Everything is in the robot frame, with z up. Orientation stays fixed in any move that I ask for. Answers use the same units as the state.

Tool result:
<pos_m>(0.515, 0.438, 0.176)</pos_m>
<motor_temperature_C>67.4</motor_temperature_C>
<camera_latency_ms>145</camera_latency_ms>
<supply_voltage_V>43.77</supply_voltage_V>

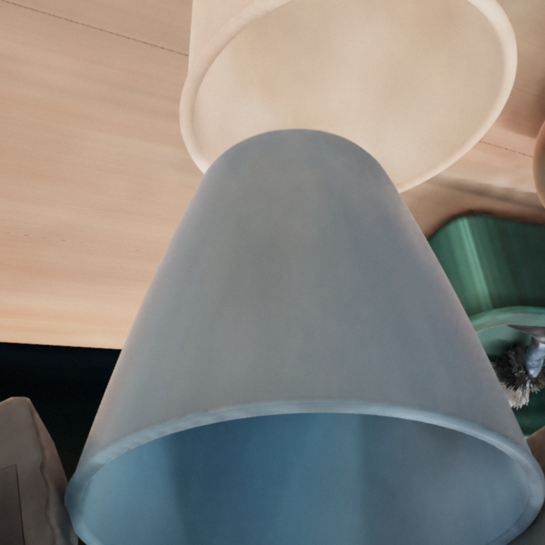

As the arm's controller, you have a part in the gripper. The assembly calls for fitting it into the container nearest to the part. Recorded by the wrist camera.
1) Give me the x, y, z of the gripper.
(0.515, 0.438, 0.176)
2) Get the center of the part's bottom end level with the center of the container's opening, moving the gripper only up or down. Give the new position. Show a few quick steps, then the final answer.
Now at (0.515, 0.438, 0.176)
Move by (0.000, 0.000, -0.026)
x: 0.515 + 0.000 = 0.515
y: 0.438 + 0.000 = 0.438
z: 0.176 - 0.026 = 0.150
Answer: (0.515, 0.438, 0.150)
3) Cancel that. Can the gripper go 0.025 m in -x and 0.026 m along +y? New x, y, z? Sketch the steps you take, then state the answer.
Now at (0.515, 0.438, 0.176)
Move by (-0.025, 0.026, 0.000)
x: 0.515 - 0.025 = 0.490
y: 0.438 + 0.026 = 0.464
z: 0.176 + 0.000 = 0.176
Answer: (0.490, 0.464, 0.176)
